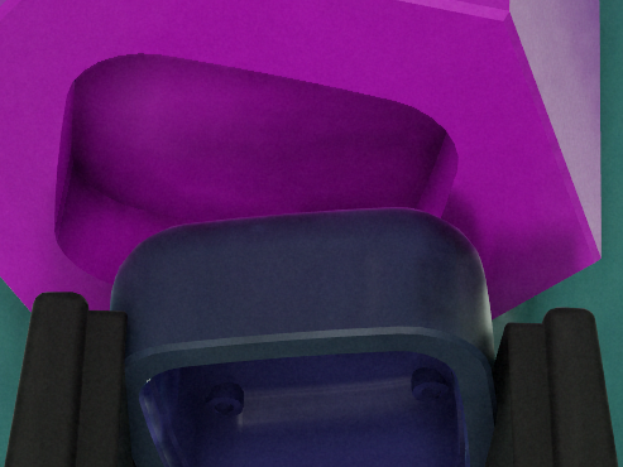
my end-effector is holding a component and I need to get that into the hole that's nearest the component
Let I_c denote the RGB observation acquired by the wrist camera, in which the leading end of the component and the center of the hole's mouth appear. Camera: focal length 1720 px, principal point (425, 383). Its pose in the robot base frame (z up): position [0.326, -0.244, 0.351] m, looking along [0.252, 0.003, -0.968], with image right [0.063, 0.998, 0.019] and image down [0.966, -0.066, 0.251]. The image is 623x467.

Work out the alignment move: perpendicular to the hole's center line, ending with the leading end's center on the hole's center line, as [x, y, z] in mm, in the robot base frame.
[-7.2, -4.8, 6.0]
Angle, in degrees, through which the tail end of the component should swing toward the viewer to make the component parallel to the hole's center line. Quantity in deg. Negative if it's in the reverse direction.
-1.1
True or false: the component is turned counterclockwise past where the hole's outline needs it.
True
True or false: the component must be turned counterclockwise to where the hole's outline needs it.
False
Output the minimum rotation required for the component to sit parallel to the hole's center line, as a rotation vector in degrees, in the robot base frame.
[3, 0, -3]
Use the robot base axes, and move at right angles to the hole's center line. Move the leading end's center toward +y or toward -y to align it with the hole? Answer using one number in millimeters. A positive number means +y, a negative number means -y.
-4.8
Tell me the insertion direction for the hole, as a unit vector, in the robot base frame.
[-0.67, 0.11, -0.73]
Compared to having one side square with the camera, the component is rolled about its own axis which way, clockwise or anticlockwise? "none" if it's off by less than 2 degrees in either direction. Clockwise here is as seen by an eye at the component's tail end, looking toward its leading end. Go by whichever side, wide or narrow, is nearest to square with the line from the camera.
anticlockwise
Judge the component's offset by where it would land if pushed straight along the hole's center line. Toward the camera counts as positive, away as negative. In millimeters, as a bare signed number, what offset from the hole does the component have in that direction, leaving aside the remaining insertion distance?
-8.4
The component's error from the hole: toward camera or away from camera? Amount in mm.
Away from camera, 8.4 mm.
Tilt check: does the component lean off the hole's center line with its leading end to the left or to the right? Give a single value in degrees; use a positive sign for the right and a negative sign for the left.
-4.6
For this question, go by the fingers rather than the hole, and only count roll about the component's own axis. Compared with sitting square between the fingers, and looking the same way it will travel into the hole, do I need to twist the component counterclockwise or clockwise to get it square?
clockwise
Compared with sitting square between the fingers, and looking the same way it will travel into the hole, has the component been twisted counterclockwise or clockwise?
counterclockwise
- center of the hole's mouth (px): (249, 201)
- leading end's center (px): (312, 295)
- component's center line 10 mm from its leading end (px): (312, 389)
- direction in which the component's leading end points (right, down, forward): [-0.03, -0.84, 0.54]
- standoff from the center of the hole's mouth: 2.9 mm
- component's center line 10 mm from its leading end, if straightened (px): (302, 390)
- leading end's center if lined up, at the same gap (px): (245, 229)
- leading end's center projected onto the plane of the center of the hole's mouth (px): (315, 268)
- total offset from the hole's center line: 10.6 mm
